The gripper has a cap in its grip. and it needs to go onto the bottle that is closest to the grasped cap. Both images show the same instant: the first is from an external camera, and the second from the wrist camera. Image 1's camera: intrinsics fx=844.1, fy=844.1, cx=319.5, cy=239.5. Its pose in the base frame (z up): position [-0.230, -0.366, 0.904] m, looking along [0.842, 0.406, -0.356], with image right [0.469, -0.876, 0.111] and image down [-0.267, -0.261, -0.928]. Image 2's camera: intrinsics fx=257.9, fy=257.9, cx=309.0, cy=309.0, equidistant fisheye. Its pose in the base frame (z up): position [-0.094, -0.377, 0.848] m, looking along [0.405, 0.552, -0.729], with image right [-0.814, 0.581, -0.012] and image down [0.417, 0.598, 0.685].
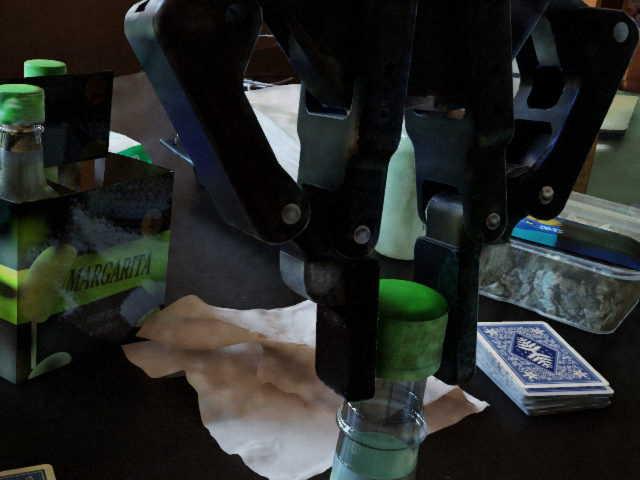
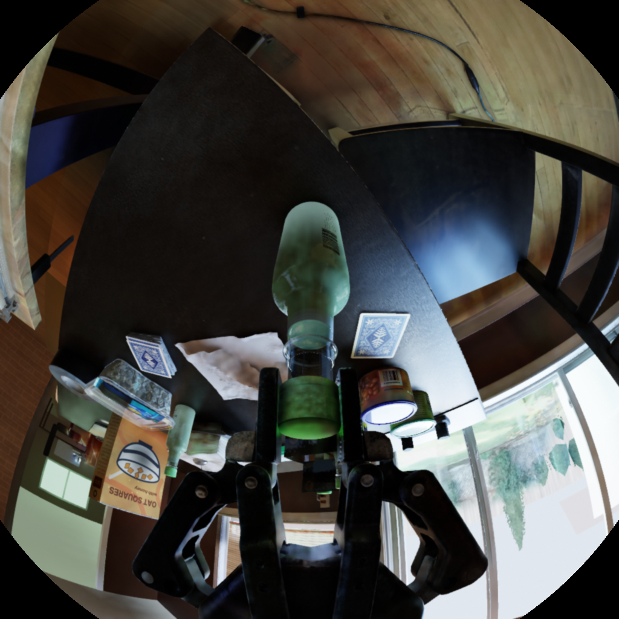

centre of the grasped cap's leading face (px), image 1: x=392, y=357
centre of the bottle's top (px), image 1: x=391, y=364
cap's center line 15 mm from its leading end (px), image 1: x=400, y=307
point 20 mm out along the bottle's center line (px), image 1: x=401, y=297
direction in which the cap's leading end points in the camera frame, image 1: [-0.10, 0.93, 0.36]
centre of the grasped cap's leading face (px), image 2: x=309, y=391
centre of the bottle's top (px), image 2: x=309, y=386
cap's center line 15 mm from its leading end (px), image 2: x=309, y=423
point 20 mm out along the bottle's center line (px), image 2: x=309, y=430
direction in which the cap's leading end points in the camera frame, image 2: [0.00, -0.68, 0.73]
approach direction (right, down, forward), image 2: [0.01, -0.68, 0.73]
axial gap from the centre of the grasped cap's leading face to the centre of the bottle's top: 2.2 mm
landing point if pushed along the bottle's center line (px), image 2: x=309, y=386
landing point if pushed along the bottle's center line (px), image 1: x=391, y=364
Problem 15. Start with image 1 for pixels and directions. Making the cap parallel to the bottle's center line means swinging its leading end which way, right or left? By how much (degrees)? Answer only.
left, 1°
